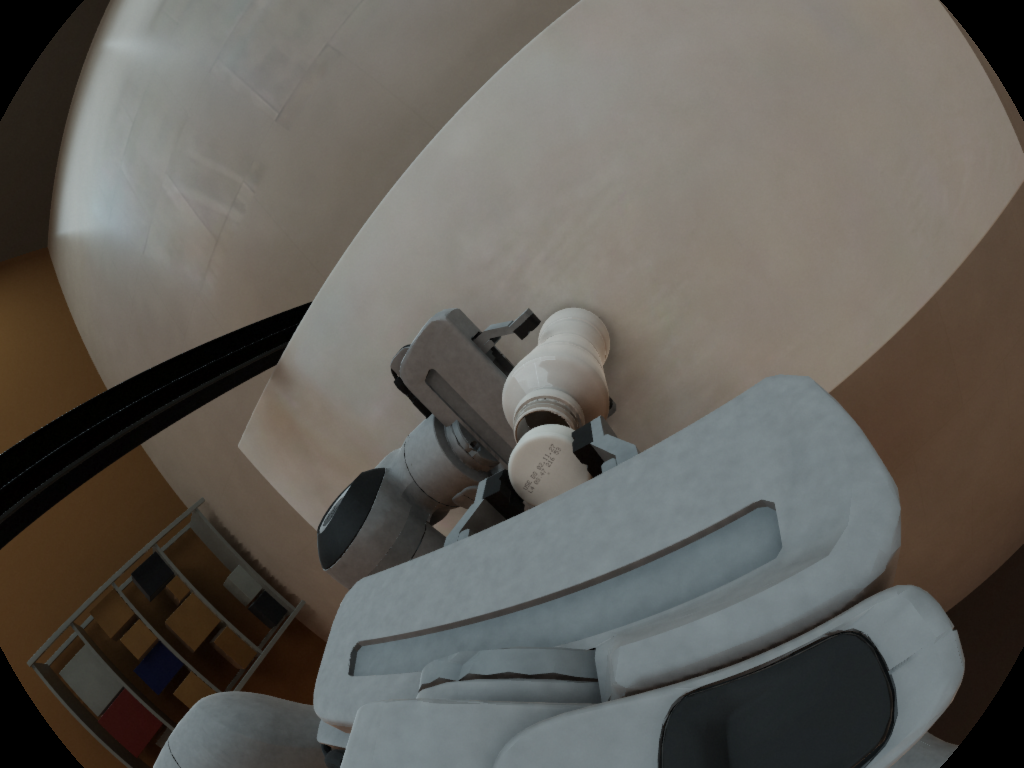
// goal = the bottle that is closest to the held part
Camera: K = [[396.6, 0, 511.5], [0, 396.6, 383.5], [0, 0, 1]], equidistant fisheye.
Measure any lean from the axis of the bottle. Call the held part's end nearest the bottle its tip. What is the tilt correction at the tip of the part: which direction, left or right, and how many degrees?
Left, 4°
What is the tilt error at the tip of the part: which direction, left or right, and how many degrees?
Right, 4°
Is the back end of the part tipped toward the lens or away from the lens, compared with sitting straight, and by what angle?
Toward the lens, 10°
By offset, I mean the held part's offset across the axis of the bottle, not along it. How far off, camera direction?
3 mm too close to the camera.
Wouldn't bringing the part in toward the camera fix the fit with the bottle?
No
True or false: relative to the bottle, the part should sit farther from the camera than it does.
True
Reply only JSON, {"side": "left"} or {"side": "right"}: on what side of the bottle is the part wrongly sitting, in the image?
{"side": "right"}
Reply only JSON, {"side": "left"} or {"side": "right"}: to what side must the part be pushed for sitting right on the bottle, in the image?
{"side": "left"}
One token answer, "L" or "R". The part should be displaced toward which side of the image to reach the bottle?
L
